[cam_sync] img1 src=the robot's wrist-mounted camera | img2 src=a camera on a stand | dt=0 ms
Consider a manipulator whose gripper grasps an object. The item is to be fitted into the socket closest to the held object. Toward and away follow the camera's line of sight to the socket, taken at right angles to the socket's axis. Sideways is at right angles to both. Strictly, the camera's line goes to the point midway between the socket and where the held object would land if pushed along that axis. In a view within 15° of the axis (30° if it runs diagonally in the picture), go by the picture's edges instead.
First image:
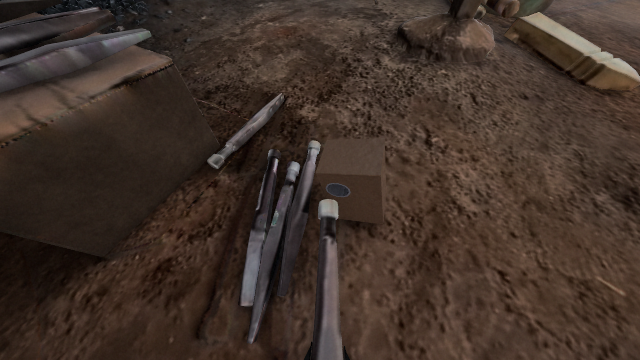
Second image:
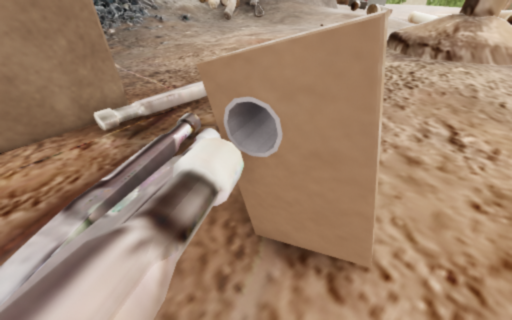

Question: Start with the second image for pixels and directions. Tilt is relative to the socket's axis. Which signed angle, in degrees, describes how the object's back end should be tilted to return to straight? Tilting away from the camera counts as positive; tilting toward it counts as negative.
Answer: +13°
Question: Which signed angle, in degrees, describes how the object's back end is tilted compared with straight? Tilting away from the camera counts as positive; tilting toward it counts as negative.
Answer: -13°
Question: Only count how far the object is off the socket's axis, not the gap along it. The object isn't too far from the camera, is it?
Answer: Yes, it is.
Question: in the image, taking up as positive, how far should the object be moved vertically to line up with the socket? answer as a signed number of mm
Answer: +0.7 mm
